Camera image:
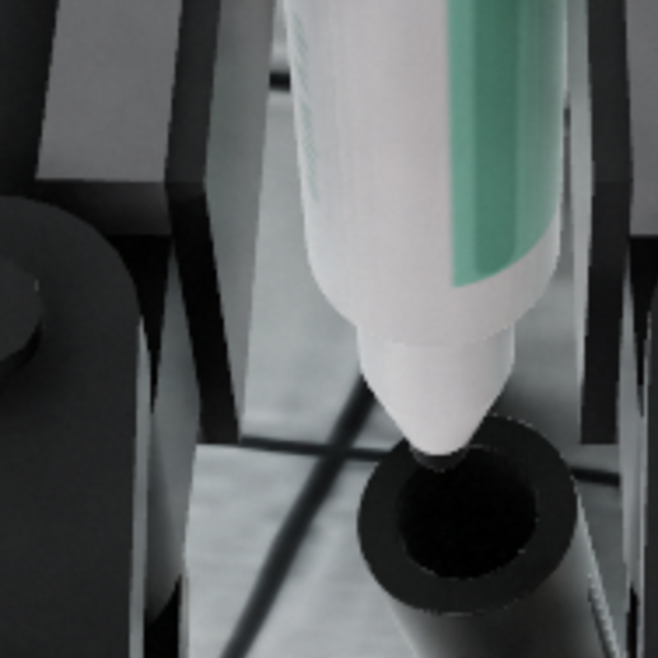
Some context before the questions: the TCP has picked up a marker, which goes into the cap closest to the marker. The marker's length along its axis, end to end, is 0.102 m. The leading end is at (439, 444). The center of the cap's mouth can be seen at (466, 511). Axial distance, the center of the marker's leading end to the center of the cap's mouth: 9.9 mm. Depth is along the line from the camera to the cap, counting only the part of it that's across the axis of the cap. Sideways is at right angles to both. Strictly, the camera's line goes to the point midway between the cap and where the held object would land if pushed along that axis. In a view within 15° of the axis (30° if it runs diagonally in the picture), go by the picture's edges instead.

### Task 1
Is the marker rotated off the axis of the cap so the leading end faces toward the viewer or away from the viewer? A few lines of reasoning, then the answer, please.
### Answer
Leading end at (439, 444)
50 mm back along its center line: (427, 26)
If it were straight, that would be at (274, 20)
The difference has a component of 53.0 px toward the viewer
At about 14.42 px/mm, that's 53.0 / 14.42 = 3.7 mm
Its tail end leans asin(3.7 / 50) = 4° that way, so its leading end points away from the viewer
So: away

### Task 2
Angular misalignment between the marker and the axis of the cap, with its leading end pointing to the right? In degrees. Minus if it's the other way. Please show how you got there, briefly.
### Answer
Leading end at (439, 444)
50 mm back along its center line: (427, 26)
If it were straight, that would be at (274, 20)
The difference has a component of 140.0 px to the right
At about 18.25 px/mm, that's 140.0 / 18.25 = 7.7 mm
Its tail end leans asin(7.7 / 50) = 9° that way, so its leading end points to the left
So: -9
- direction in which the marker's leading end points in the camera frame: [-0.02, 0.56, 0.82]
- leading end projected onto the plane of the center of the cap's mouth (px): (465, 510)
